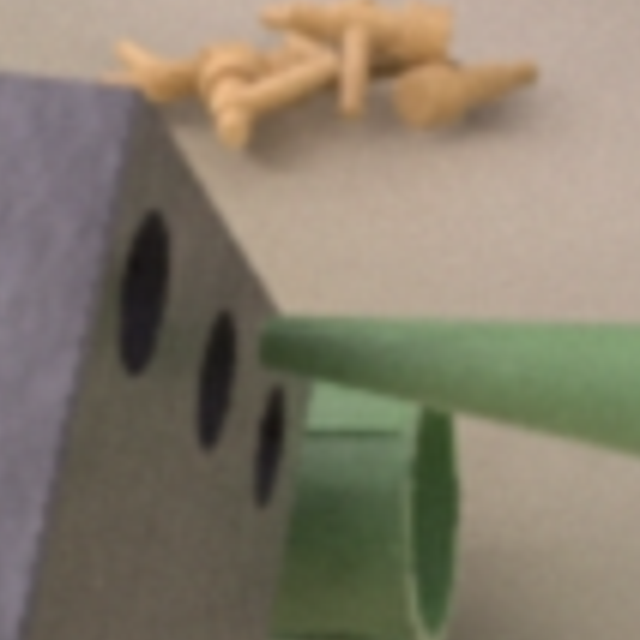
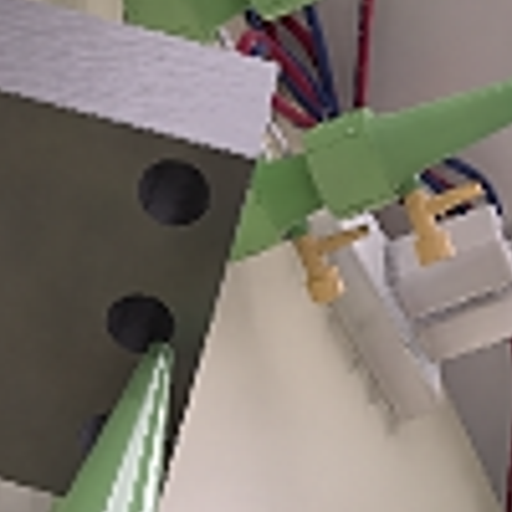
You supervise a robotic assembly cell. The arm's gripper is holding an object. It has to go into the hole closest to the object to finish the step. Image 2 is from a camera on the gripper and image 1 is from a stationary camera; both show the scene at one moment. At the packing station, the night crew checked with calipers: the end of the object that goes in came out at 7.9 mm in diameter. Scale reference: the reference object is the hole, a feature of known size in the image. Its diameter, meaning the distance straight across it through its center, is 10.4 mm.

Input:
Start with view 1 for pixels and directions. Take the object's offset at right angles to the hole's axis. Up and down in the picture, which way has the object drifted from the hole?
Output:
Up

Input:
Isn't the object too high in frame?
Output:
Yes

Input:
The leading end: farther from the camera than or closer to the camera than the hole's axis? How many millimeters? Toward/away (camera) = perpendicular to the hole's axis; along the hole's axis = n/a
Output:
farther, 3.2 mm
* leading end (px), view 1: (252,339)
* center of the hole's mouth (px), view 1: (216,380)
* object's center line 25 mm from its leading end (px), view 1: (595,385)
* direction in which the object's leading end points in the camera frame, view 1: [-0.97, -0.12, 0.22]
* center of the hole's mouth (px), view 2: (140,324)
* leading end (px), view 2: (160,349)
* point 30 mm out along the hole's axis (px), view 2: (101,439)
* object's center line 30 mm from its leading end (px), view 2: (123,467)
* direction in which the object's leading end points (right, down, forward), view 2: [0.20, -0.40, 0.89]
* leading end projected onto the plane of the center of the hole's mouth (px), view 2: (162,344)
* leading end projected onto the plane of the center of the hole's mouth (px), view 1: (233,336)
